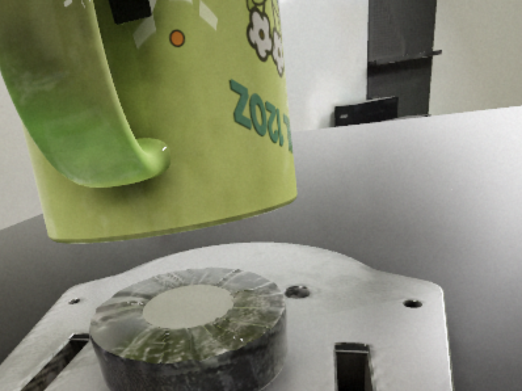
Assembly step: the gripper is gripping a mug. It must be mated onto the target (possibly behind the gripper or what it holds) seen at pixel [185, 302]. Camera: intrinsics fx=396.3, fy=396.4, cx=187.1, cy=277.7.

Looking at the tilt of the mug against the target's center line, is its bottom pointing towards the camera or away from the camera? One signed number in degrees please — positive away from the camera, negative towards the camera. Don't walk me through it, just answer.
-8
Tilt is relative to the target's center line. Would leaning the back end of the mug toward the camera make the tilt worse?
No
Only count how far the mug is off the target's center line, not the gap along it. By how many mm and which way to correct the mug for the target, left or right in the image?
1 mm left
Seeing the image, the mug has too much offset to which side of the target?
The right
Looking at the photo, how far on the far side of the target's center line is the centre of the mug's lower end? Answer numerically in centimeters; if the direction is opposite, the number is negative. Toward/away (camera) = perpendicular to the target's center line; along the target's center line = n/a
0.8
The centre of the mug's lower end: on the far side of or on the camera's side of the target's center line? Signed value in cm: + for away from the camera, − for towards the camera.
0.8
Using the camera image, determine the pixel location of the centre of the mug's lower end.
[173, 215]
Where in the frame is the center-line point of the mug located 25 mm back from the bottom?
[160, 142]
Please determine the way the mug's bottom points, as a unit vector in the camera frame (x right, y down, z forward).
[0.16, 0.95, 0.27]
